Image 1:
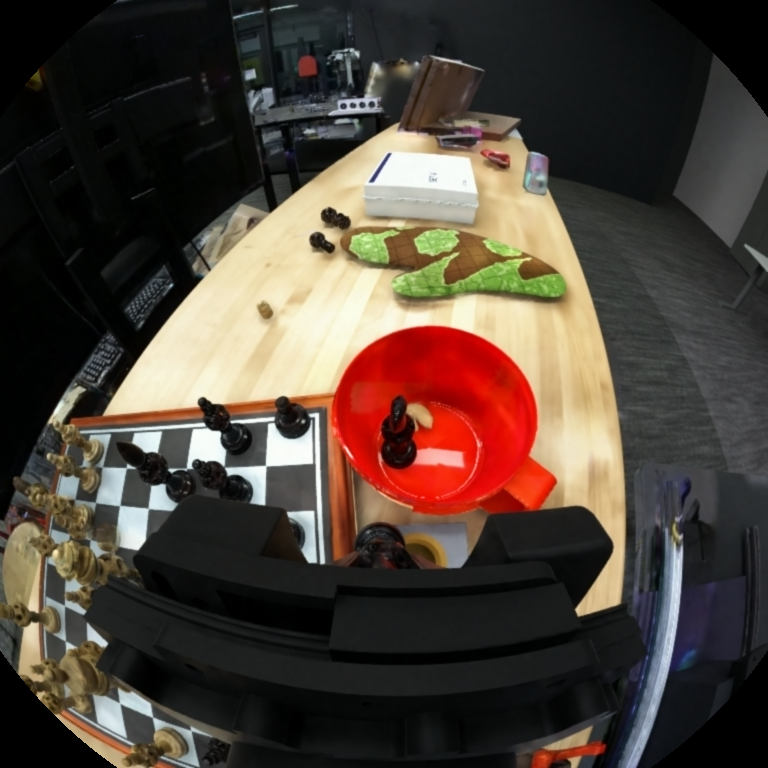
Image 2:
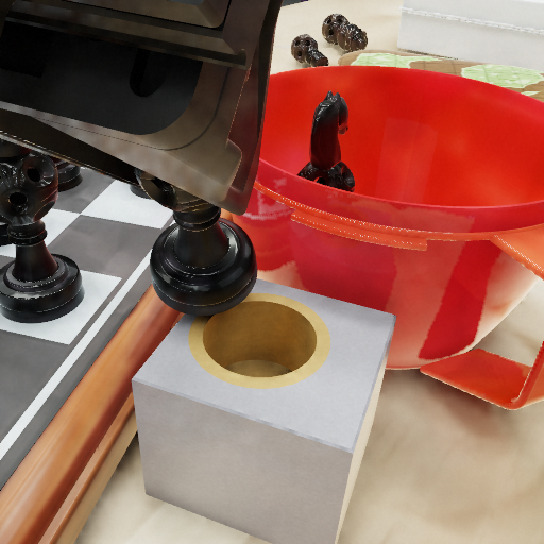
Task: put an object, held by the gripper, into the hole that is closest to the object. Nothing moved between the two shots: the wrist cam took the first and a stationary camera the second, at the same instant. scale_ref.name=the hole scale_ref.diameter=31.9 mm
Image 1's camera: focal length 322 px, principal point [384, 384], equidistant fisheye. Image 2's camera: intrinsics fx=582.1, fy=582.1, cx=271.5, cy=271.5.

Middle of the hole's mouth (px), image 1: [415, 563]
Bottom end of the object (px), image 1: [379, 546]
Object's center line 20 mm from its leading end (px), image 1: [381, 553]
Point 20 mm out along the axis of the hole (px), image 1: [417, 561]
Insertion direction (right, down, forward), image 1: [0.03, 0.57, 0.82]
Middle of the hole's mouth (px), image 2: [260, 336]
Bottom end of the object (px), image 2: [205, 272]
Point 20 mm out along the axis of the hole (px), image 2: [263, 278]
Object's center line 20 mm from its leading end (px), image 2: [198, 227]
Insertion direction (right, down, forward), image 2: [-0.05, 0.82, 0.58]
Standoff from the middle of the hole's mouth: 9 mm
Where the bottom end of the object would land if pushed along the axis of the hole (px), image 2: [205, 295]
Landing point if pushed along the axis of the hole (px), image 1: [380, 547]
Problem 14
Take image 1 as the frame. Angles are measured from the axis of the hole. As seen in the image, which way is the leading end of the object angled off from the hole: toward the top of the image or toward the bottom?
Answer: top
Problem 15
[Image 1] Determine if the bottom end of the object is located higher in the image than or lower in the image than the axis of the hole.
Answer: Higher
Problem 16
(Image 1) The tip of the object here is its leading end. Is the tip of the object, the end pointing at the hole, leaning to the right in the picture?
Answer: No
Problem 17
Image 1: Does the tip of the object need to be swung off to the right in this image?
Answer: Yes.
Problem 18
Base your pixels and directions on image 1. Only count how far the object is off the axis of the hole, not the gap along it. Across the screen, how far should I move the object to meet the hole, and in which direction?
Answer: 22 mm to the right
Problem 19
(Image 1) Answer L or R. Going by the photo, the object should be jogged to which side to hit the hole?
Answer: R
